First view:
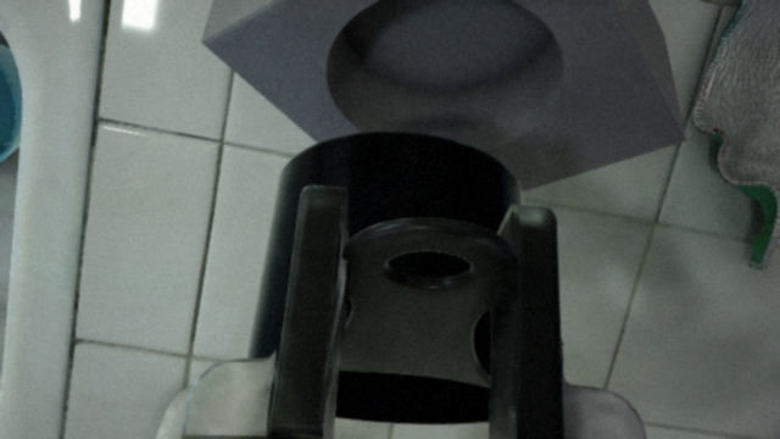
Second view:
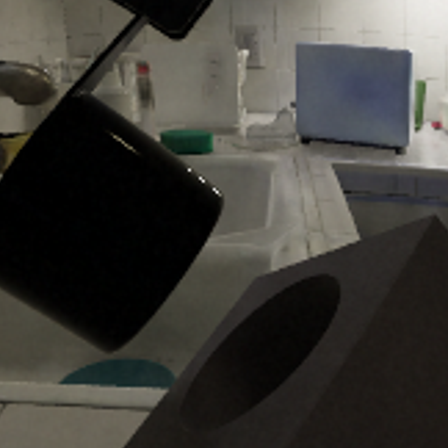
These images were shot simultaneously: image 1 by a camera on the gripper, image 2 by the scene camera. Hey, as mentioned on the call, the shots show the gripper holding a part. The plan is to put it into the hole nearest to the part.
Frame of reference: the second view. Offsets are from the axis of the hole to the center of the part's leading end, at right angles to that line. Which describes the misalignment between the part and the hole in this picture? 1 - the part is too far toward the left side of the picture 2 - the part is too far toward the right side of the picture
1
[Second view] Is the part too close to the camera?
No.
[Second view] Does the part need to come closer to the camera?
Yes.
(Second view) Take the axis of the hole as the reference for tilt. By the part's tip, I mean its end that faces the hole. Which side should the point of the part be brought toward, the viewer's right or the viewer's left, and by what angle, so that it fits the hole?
The viewer's left, 9°
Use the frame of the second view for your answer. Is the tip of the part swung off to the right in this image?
Yes.
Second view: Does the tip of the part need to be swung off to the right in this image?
No.
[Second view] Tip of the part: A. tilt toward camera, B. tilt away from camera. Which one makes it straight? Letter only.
B
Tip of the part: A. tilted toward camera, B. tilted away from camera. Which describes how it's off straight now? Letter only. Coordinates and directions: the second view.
A
